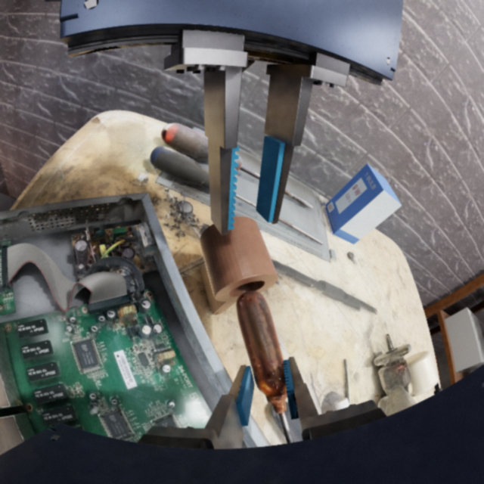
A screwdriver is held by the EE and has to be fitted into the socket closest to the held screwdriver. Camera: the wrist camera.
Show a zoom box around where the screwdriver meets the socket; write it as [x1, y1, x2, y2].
[170, 210, 360, 400]
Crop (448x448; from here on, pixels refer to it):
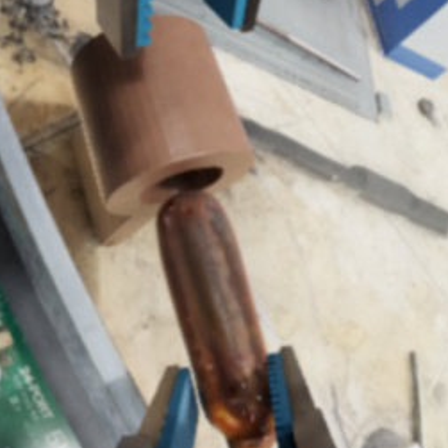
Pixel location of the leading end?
(183, 197)
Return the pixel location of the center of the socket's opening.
(181, 186)
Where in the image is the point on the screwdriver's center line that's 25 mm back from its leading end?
(202, 266)
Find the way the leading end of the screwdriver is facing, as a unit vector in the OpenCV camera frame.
[-0.22, -0.74, 0.64]
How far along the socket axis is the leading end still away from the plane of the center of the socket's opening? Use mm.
2 mm
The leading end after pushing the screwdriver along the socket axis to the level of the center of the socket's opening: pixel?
(181, 191)
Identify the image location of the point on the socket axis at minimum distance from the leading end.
(183, 193)
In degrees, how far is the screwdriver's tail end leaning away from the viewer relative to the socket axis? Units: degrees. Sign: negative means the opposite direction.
-12
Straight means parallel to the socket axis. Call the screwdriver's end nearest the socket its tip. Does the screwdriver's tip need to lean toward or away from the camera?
It needs to lean toward the camera.
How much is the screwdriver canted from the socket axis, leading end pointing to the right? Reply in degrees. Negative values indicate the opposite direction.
3
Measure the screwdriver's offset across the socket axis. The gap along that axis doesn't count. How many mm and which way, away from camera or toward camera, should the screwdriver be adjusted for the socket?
5 mm toward the camera.
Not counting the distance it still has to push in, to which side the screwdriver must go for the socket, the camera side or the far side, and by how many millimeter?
To the camera side, 5 mm.
